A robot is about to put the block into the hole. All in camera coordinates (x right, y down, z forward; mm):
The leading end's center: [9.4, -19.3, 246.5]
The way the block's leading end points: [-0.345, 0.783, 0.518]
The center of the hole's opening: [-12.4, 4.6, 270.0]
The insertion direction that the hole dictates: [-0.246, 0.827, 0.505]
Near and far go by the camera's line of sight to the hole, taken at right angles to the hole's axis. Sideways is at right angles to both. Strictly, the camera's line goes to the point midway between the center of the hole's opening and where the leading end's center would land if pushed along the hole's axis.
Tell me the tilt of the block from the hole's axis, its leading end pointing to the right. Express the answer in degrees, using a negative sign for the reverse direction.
-6.2
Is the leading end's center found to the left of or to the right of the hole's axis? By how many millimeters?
13.9 mm right
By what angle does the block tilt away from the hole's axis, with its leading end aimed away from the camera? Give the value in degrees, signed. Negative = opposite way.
1.2
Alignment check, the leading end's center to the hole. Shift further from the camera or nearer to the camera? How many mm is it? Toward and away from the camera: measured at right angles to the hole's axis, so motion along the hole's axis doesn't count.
5.8 mm further
